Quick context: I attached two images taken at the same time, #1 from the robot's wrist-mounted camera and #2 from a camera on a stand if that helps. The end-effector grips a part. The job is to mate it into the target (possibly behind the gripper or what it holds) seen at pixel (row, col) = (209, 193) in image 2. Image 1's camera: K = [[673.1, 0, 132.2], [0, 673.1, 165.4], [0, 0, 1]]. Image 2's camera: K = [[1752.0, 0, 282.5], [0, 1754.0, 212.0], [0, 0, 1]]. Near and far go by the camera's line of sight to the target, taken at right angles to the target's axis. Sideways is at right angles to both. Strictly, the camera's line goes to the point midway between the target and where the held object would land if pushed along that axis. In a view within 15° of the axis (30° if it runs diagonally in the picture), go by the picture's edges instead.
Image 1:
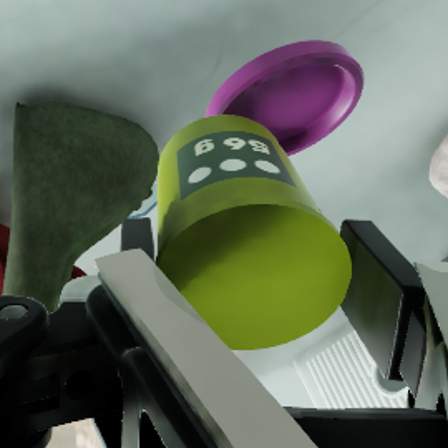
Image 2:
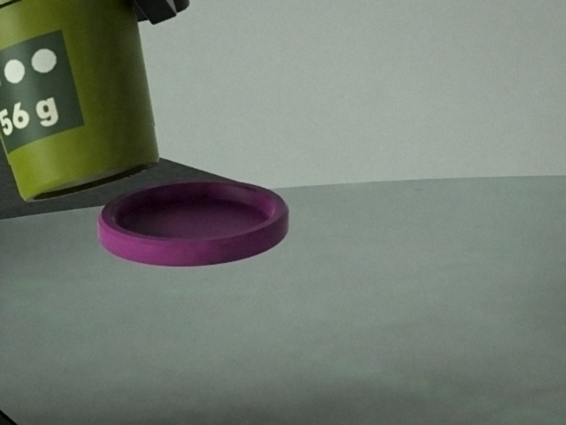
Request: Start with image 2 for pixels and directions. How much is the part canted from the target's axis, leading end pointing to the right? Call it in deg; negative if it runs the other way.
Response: +13
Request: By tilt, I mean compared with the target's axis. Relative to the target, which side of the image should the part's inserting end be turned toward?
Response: Left
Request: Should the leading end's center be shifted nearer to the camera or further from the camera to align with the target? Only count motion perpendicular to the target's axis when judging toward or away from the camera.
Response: further
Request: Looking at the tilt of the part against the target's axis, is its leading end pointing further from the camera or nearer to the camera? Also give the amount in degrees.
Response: nearer, 24 deg
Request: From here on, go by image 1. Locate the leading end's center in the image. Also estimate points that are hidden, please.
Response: [220, 166]
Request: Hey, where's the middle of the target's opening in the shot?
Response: [288, 114]
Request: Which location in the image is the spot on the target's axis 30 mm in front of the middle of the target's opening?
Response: [332, 194]
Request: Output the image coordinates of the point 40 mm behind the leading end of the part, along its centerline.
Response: [238, 257]
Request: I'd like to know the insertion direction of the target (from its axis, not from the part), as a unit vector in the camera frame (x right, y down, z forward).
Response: [-0.28, -0.79, 0.55]
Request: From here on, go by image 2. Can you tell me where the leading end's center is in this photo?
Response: [92, 182]
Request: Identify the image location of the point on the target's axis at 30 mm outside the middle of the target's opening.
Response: [187, 98]
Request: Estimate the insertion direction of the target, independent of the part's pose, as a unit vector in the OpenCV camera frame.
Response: [0.03, 0.94, 0.34]
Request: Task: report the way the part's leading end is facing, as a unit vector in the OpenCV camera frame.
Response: [0.28, 0.96, -0.05]
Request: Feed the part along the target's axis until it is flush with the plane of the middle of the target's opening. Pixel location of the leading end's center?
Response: [94, 217]
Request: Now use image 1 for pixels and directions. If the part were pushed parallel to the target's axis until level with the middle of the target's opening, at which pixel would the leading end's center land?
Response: [208, 141]
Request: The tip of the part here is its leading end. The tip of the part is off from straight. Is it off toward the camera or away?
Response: away
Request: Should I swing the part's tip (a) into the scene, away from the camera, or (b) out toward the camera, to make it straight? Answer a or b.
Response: b
